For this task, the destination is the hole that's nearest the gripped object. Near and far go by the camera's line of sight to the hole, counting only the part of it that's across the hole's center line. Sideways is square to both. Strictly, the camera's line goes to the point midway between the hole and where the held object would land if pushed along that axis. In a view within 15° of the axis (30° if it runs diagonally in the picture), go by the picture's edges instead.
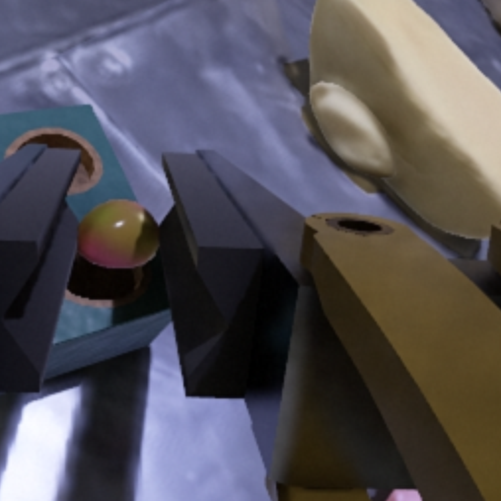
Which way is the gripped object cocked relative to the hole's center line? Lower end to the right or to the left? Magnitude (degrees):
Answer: Right, 0.6°
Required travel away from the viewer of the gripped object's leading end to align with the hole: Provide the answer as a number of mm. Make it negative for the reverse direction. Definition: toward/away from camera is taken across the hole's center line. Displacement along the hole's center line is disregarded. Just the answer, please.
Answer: -3
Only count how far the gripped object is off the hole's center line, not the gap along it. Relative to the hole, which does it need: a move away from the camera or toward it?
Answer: toward
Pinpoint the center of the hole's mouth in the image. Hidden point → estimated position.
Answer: (100, 268)
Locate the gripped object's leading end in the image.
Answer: (115, 241)
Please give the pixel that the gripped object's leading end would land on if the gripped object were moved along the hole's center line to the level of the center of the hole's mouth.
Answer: (104, 260)
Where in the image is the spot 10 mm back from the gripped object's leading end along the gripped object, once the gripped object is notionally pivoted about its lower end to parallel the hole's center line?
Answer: (128, 219)
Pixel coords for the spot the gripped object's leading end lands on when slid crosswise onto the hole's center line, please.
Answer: (110, 250)
